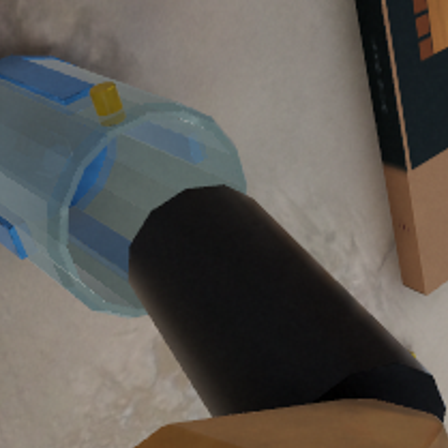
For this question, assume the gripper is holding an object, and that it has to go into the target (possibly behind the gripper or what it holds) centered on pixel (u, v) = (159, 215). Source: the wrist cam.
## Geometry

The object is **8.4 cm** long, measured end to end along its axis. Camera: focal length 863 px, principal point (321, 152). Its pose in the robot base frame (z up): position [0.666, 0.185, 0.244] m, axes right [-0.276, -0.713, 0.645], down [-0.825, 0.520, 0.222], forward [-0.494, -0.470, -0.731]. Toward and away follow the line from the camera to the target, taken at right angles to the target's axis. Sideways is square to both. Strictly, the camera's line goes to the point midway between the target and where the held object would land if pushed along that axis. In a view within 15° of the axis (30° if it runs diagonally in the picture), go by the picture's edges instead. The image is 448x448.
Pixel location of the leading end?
(199, 252)
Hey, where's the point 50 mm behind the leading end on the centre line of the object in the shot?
(306, 386)
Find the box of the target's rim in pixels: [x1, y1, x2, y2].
[67, 119, 240, 309]
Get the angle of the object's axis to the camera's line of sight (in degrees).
36°
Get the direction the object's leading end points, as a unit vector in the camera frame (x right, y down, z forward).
[-0.48, -0.37, 0.80]
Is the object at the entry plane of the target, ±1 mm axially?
No
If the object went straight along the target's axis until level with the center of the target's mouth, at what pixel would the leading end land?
(159, 229)
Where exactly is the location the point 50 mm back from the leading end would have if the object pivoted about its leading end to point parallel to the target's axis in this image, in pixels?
(353, 340)
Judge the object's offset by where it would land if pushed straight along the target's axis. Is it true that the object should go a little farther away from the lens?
No
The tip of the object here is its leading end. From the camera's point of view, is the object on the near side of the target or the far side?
The far side.
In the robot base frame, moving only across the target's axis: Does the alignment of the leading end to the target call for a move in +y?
No
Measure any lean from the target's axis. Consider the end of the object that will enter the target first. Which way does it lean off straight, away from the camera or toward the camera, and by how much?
Away from the camera, 4°
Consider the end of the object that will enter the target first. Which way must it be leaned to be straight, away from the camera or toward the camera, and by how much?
Toward the camera, 4°
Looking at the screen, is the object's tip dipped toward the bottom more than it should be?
No
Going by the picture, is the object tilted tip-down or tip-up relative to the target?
tip-up
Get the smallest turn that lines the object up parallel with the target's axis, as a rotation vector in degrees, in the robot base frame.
[13, 3, 0]
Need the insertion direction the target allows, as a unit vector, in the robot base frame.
[0.00, 0.00, -1.00]
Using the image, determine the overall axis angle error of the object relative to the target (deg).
13°
